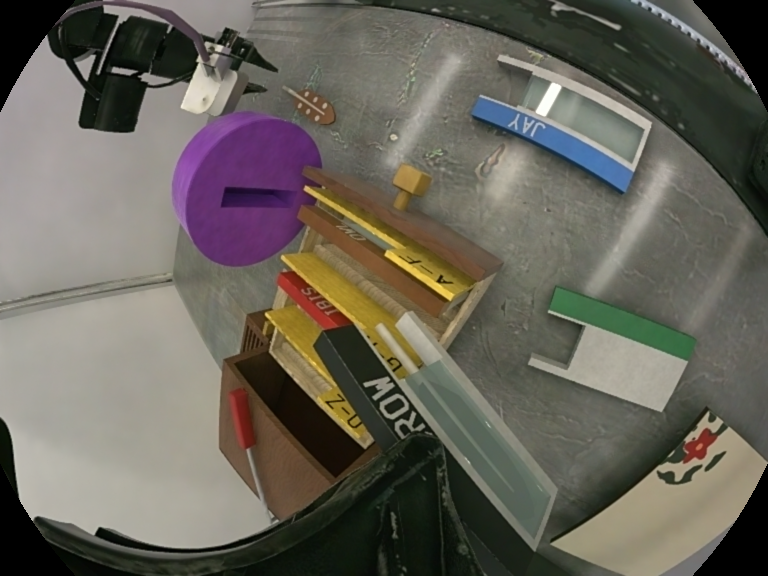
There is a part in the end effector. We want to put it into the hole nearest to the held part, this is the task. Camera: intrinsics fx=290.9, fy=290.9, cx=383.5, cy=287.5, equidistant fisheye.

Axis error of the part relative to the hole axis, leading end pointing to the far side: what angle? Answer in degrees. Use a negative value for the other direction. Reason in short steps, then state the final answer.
If it were straight, the part would be seen about 71° from end-on
It's seen about 69° from end-on
Its rear end leans 71 - 69 = 2° to the near side, so its leading end points to the far side
=> 2
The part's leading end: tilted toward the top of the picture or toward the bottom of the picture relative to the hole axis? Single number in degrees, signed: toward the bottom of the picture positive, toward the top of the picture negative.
-13
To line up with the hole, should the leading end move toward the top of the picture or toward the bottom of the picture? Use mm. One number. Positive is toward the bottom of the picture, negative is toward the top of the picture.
-21.1
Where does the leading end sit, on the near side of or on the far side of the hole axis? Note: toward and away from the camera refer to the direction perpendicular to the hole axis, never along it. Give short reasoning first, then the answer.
Leading end at [369, 326], hole at [261, 198]
Gap along the axis ≈ 144.4 mm
Pushed straight in, it lands at [236, 211]
Its miss has a component of 10.6 px to the near side
Scale that way ≈ 0.95 px/mm
Offset = 10.6 / 0.95 = 11.2 mm
=> near side
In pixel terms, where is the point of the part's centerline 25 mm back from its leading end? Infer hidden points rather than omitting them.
[397, 364]
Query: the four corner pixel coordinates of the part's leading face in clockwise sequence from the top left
[322, 329], [412, 310], [401, 323], [311, 346]
